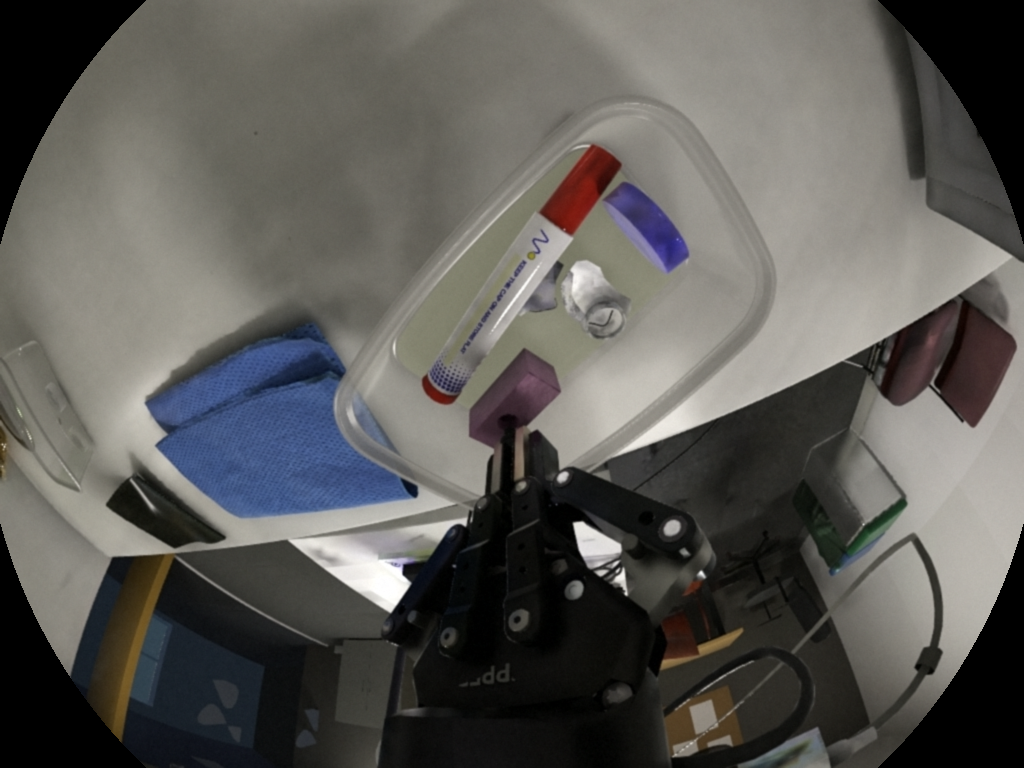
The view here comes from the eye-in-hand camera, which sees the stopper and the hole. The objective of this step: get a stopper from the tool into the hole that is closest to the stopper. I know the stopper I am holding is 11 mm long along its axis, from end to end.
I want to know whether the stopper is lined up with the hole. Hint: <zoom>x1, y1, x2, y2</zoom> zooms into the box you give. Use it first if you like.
<zoom>470, 390, 570, 490</zoom>
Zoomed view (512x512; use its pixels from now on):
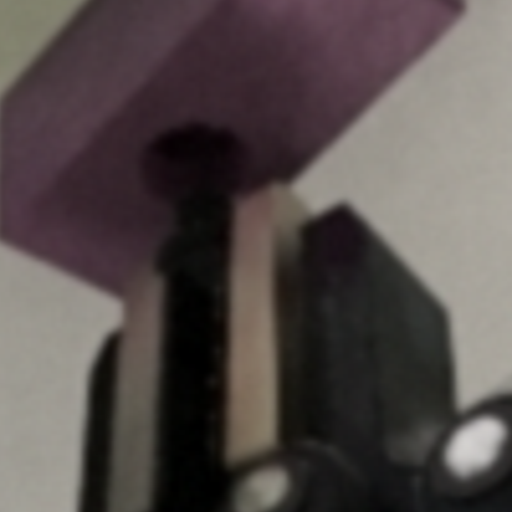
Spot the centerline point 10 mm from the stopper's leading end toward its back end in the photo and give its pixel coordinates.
[211, 275]
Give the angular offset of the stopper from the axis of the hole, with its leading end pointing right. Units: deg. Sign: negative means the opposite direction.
-1
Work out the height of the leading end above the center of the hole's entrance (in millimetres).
2.0
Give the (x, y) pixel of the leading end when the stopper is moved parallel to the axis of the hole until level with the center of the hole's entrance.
[201, 193]
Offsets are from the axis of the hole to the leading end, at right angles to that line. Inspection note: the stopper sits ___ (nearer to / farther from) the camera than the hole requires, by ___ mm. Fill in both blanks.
Farther from, 3.5 mm
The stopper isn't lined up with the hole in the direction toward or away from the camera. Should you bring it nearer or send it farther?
Nearer
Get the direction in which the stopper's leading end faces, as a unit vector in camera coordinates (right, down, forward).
[-0.09, -0.54, 0.84]
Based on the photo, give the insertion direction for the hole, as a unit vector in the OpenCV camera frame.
[-0.07, -0.58, 0.81]
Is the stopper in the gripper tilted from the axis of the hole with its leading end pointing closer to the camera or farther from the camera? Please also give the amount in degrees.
3° farther
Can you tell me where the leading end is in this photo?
[202, 207]
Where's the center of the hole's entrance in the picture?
[195, 167]
